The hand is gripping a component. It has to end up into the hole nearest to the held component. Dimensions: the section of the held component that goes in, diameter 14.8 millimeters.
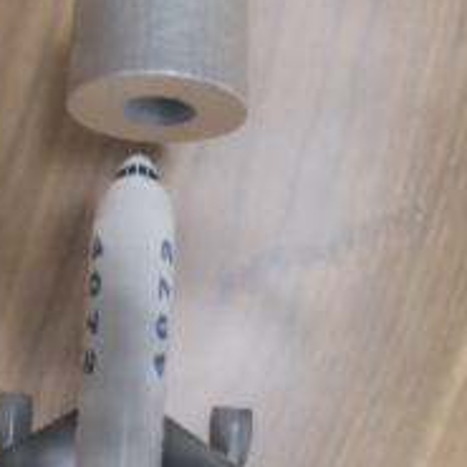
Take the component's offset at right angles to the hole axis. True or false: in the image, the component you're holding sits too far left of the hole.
True
